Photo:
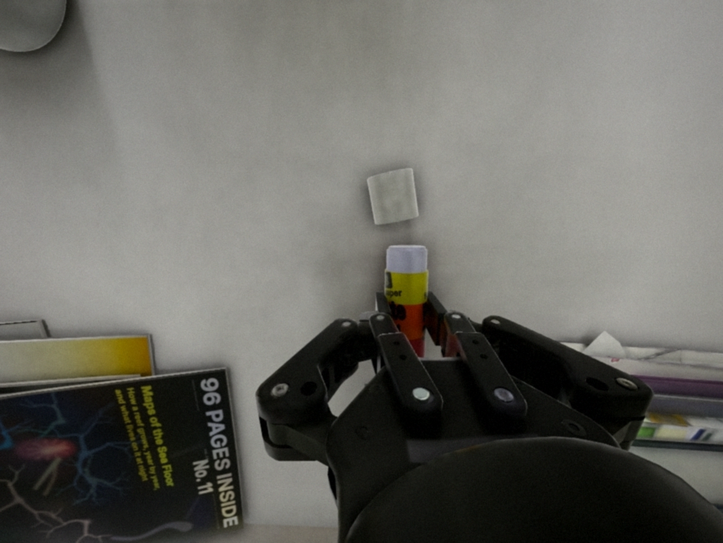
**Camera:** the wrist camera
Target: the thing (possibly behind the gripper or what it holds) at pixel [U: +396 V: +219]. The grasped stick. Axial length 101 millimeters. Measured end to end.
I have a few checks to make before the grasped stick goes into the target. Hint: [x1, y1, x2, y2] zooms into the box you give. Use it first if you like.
[330, 160, 540, 370]
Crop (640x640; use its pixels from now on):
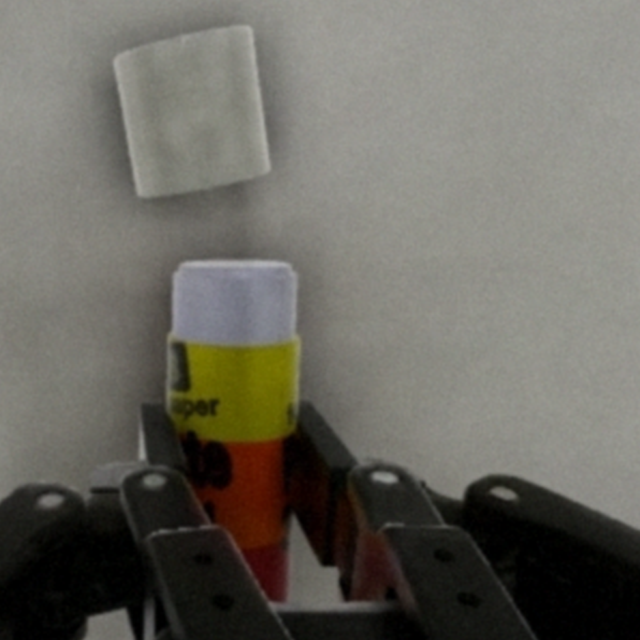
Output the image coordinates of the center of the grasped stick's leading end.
[234, 263]
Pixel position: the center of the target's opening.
[202, 182]
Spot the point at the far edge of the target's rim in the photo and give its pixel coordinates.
[202, 177]
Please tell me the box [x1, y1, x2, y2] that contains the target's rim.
[142, 169, 265, 196]
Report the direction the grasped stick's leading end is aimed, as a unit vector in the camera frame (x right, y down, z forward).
[-0.01, -0.98, -0.18]
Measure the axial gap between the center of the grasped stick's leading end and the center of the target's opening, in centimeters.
1.82
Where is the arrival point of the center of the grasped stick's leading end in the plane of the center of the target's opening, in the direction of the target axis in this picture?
[222, 180]
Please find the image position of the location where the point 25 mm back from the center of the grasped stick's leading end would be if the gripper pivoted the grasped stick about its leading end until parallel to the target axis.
[250, 369]
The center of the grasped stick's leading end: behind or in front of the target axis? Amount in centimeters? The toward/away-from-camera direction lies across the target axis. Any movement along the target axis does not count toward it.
Unclear from this view: somewhere between 1.50 cm in front and 0.60 cm behind. A closer look or another angle would help.
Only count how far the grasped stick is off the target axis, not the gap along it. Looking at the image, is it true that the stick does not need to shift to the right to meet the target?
Yes
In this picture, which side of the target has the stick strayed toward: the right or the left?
It has strayed toward the right.
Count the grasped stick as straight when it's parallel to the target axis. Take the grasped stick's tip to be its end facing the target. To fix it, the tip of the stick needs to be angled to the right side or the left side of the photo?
It needs to be angled to the left side.
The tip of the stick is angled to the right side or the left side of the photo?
It is angled to the right side.
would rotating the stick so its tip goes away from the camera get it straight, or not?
no
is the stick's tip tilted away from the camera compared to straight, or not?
yes
